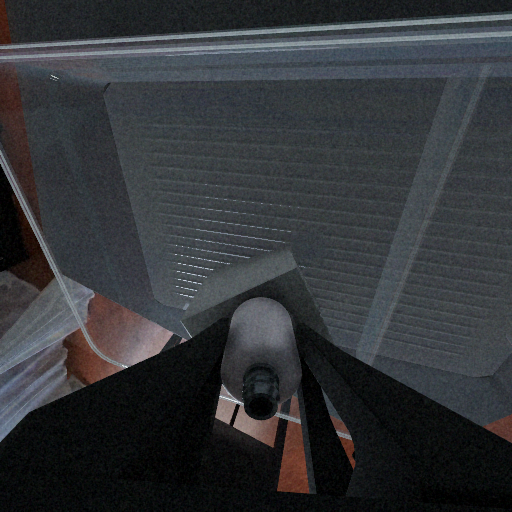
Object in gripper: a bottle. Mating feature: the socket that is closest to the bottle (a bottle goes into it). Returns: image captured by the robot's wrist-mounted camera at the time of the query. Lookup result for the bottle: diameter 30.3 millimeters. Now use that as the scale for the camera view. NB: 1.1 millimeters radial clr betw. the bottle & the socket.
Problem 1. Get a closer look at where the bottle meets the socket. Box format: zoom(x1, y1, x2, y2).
zoom(150, 200, 380, 430)
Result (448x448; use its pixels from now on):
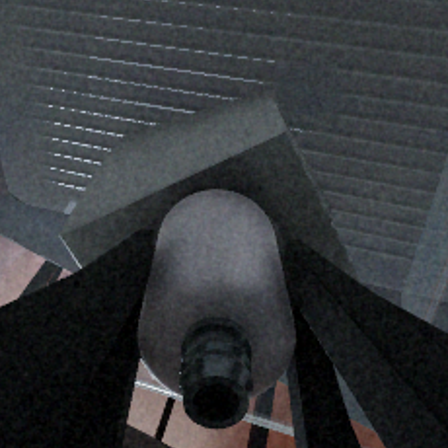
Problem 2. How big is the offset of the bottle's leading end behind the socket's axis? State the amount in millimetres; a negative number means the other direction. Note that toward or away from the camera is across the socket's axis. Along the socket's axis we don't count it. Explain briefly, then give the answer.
Leading end at [216, 240], socket at [222, 252]
Gap along the axis ≈ 1.2 mm
Pushed straight in, it lands at [216, 237]
Its miss has a component of 14.6 px toward the viewer
Scale that way ≈ 3.32 px/mm
Offset = 14.6 / 3.32 = 4.4 mm
Final answer: -4.4
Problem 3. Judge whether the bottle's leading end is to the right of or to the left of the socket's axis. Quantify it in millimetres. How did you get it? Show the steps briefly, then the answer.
Leading end at [216, 240], socket at [222, 252]
Gap along the axis ≈ 1.2 mm
Pushed straight in, it lands at [216, 237]
Its miss has a component of 6.0 px to the left
Scale that way ≈ 3.75 px/mm
Offset = 6.0 / 3.75 = 1.6 mm
Final answer: Left, 1.6 mm
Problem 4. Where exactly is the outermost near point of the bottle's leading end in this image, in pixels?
[215, 187]
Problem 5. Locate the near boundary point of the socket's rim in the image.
[221, 196]
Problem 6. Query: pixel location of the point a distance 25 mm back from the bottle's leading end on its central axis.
[216, 301]
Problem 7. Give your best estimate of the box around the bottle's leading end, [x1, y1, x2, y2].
[159, 187, 273, 289]
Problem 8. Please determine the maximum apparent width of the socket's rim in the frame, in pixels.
122 px
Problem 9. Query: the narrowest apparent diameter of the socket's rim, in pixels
106 px
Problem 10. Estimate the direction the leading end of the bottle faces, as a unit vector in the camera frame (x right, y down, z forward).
[0.02, -0.26, 0.96]
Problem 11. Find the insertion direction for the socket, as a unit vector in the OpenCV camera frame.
[0.01, -0.27, 0.96]
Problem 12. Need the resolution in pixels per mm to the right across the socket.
3.7
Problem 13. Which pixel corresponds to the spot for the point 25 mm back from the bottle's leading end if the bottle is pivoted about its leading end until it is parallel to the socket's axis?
[217, 302]
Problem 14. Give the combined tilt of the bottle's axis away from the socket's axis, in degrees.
1 deg
